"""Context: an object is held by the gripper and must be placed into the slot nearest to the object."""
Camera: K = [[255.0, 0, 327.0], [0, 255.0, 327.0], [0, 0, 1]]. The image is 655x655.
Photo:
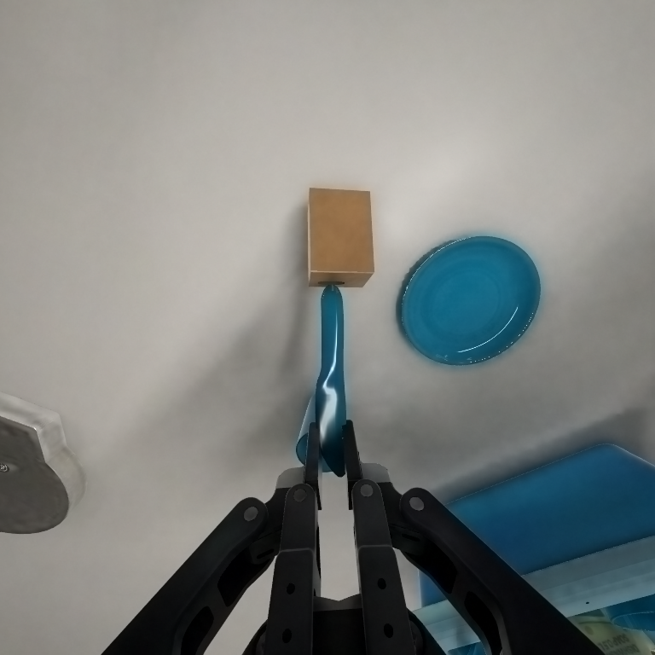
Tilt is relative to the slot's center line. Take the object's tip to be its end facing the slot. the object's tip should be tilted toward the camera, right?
no

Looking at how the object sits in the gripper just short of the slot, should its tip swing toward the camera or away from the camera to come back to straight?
Its tip should swing 11° away from the camera.
